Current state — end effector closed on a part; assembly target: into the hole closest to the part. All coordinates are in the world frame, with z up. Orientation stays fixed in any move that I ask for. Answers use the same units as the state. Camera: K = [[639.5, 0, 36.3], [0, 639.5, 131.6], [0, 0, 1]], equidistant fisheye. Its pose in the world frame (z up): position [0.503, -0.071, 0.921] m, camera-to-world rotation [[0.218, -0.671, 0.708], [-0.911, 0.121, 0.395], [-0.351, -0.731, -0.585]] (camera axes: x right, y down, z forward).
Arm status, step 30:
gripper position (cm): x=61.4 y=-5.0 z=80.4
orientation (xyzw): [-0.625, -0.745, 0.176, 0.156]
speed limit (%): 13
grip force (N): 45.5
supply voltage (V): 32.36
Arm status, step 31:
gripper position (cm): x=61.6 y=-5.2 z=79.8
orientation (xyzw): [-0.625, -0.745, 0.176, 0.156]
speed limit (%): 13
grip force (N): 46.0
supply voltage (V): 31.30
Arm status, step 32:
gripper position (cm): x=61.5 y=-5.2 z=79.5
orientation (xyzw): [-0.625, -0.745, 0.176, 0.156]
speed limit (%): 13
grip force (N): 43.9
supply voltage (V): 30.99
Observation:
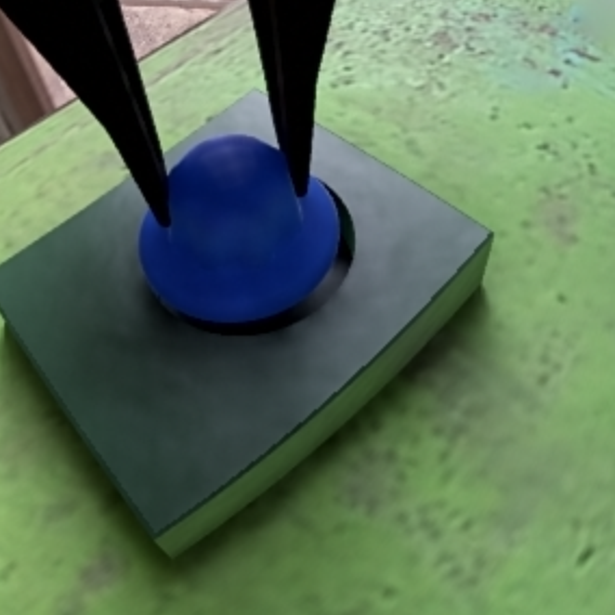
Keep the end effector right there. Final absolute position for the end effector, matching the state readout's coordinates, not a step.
x=61.5 y=-5.2 z=79.5

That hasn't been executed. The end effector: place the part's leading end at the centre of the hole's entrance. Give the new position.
x=61.5 y=-5.5 z=79.2
